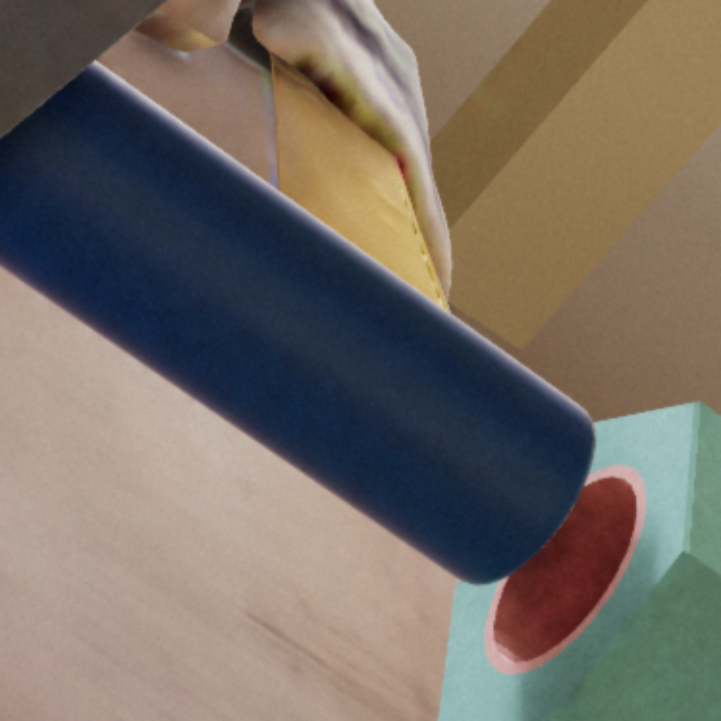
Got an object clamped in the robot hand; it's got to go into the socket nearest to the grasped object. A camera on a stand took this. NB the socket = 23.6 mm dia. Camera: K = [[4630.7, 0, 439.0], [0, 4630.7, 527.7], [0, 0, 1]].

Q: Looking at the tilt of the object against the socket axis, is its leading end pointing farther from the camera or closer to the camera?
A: farther

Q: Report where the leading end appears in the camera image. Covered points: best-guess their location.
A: (528, 499)

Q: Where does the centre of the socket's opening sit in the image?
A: (564, 569)

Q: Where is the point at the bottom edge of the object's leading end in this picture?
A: (468, 586)

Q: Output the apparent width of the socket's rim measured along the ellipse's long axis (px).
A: 216 px

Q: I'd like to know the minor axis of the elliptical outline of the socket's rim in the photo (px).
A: 92 px

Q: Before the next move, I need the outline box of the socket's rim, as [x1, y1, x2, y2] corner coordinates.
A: [493, 476, 636, 662]

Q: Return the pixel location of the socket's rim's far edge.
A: (527, 543)

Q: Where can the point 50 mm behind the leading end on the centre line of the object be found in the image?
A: (175, 252)

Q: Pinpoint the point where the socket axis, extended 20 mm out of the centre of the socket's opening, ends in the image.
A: (426, 474)

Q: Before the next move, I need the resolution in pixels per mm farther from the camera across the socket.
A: 3.9

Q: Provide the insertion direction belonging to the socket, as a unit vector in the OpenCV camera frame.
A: [0.76, 0.51, 0.40]

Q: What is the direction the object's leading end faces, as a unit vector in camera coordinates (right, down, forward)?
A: [0.75, 0.51, 0.43]

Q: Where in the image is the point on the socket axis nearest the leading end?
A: (505, 529)

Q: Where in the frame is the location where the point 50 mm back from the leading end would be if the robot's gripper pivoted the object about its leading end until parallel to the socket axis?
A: (169, 252)

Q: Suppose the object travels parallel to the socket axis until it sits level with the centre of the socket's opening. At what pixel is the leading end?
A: (587, 539)
